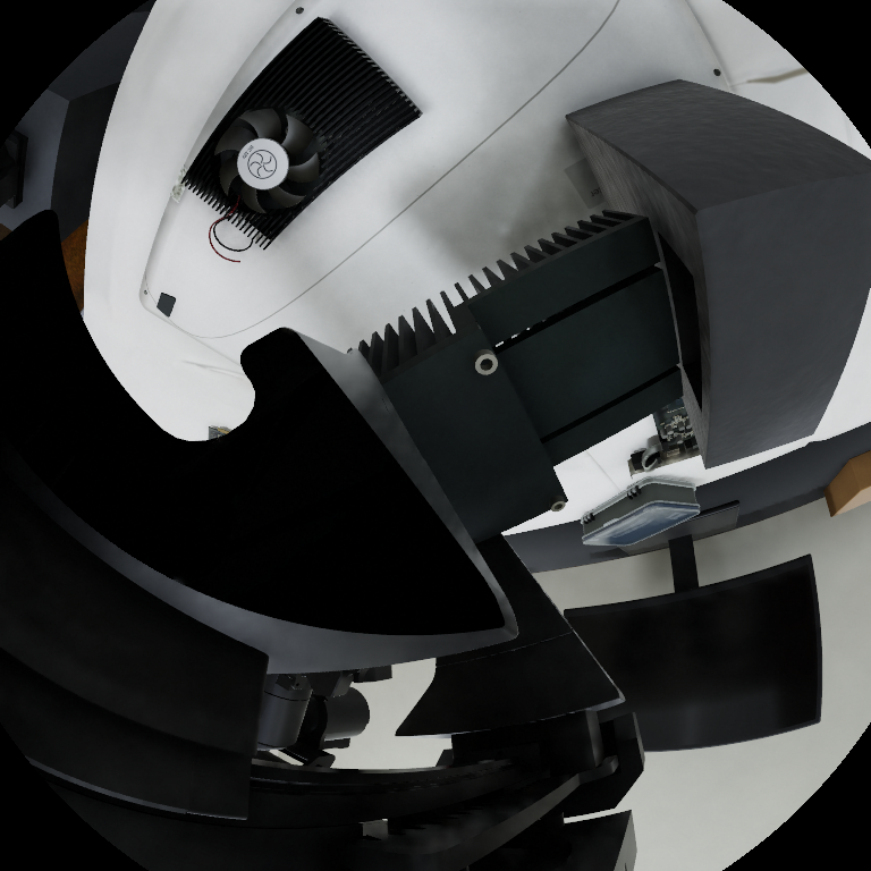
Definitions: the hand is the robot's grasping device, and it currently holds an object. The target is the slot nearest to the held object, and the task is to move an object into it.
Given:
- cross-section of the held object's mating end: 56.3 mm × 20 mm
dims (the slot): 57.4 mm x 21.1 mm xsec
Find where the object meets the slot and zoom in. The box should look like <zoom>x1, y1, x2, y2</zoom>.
<zoom>340, 120, 780, 560</zoom>
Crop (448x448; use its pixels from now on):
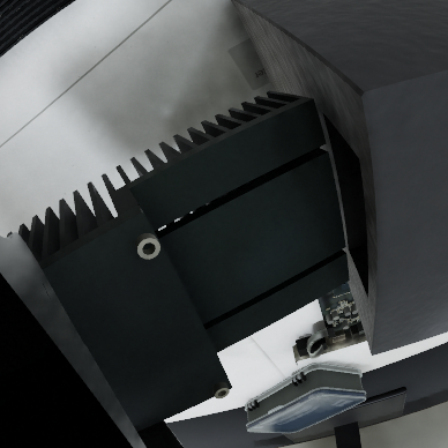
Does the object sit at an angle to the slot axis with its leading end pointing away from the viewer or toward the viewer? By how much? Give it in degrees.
18.1 degrees away
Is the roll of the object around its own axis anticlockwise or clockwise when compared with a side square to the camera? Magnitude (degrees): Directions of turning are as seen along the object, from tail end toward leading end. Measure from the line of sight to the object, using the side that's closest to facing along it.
33.0 degrees clockwise
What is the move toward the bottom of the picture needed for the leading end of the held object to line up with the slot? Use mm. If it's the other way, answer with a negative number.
10.4
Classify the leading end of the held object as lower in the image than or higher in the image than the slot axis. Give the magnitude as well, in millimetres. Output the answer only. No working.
10.4 mm higher
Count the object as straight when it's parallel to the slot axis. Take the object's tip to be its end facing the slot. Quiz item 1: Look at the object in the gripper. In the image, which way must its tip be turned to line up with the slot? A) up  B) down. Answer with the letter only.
B
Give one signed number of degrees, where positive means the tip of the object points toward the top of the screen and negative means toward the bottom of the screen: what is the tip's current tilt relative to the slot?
8.0
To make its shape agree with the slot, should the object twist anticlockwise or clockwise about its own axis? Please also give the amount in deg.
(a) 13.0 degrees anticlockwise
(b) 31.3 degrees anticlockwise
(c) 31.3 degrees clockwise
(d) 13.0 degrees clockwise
d
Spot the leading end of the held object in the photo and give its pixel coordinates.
(317, 188)
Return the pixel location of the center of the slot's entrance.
(353, 215)
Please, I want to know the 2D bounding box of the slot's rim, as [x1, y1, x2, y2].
[322, 111, 368, 298]
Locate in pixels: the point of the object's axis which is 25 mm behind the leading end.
(245, 225)
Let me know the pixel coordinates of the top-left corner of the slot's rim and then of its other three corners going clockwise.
(322, 111), (359, 158), (368, 298), (348, 249)
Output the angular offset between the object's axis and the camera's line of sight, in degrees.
63.8
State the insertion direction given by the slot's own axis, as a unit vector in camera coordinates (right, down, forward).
[0.81, -0.26, -0.52]
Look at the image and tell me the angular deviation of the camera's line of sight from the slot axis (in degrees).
78.2
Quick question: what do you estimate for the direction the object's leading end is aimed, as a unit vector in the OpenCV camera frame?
[0.86, -0.45, -0.24]
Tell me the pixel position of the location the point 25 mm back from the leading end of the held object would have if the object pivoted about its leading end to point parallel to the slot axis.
(238, 216)
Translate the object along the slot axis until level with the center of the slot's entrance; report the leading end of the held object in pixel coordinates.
(341, 180)
